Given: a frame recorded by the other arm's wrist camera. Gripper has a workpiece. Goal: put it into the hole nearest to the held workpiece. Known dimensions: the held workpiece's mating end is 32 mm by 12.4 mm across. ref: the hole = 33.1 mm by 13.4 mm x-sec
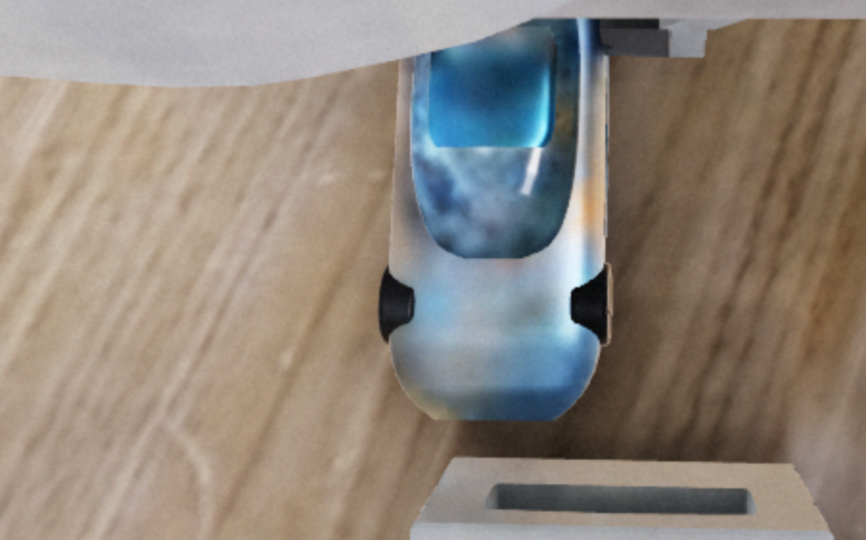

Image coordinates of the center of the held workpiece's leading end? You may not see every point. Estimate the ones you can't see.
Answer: x=494, y=420
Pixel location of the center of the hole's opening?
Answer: x=621, y=499
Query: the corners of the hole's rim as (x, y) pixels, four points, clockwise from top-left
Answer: x=493, y=483, x=749, y=488, x=760, y=516, x=481, y=510
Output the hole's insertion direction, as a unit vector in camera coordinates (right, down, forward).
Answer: [-0.03, 0.99, -0.11]
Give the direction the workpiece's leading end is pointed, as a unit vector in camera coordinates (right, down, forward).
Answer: [0.00, 0.97, -0.24]
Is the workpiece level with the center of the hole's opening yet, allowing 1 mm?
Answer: no
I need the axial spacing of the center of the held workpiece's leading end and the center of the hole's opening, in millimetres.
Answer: 5.8 mm
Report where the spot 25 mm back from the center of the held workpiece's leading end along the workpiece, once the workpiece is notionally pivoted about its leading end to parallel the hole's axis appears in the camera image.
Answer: x=501, y=236
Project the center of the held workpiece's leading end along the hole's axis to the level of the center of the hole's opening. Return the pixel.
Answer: x=492, y=464
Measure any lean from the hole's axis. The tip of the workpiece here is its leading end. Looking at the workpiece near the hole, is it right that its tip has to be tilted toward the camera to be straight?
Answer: No
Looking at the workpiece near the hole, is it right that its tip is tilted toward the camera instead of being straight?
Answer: Yes
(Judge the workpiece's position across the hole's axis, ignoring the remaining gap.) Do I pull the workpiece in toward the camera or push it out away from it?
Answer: Pull it in toward the camera, 18.1 mm.
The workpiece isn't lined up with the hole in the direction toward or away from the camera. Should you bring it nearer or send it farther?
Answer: Nearer
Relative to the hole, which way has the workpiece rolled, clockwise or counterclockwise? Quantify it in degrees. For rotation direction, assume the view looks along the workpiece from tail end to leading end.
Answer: clockwise, 3 degrees
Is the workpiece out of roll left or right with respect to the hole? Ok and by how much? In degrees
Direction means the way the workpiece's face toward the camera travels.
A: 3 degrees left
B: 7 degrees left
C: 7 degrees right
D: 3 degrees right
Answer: A
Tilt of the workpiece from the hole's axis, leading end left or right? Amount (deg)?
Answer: right, 1 degree
